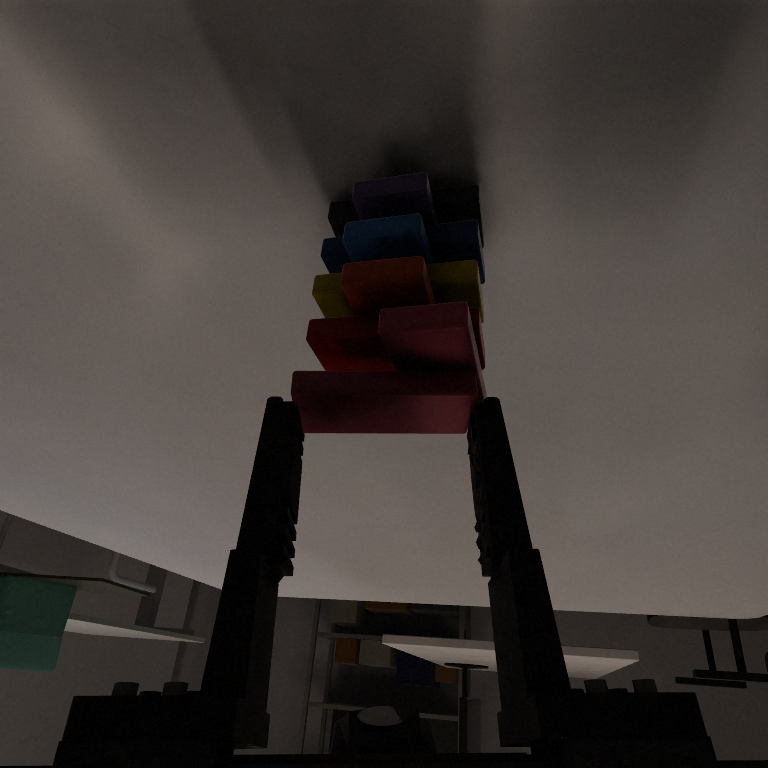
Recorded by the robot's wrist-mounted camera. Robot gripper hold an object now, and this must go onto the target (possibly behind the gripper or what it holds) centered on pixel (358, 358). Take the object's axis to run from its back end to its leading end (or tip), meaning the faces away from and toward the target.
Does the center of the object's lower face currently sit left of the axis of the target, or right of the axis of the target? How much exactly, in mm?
right, 7.2 mm
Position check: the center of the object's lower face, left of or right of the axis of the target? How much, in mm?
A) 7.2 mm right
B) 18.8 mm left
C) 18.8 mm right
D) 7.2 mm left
A
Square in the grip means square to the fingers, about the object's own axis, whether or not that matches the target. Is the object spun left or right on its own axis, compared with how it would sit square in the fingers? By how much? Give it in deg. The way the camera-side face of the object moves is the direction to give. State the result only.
0°
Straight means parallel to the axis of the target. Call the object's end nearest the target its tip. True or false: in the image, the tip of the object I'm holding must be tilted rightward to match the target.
True
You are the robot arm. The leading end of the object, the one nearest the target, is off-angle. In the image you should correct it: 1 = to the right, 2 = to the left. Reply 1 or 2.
1
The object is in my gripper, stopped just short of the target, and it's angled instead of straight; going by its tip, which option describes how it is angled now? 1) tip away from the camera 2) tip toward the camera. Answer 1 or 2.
1
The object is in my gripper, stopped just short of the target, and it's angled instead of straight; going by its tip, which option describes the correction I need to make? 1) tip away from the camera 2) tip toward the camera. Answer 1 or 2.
2
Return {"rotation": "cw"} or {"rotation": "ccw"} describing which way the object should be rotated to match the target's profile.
{"rotation": "ccw"}
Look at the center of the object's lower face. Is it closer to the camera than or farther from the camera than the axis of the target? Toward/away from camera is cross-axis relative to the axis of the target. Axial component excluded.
closer
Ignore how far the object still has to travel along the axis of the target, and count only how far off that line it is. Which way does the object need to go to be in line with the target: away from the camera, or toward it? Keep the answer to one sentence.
It needs to go away from the camera.
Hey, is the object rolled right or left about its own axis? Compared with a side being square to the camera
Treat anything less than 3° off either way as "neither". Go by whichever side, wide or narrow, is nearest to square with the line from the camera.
neither
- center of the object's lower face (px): x=383, y=391
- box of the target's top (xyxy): [303, 334, 409, 378]
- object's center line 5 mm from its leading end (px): x=383, y=409
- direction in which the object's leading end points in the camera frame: [-0.01, -0.84, 0.55]
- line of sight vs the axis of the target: 59°
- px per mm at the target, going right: 3.9
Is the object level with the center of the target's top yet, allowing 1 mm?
no
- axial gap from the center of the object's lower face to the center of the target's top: 9.7 mm
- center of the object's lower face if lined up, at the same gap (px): x=354, y=391
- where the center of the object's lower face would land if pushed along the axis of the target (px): x=386, y=358
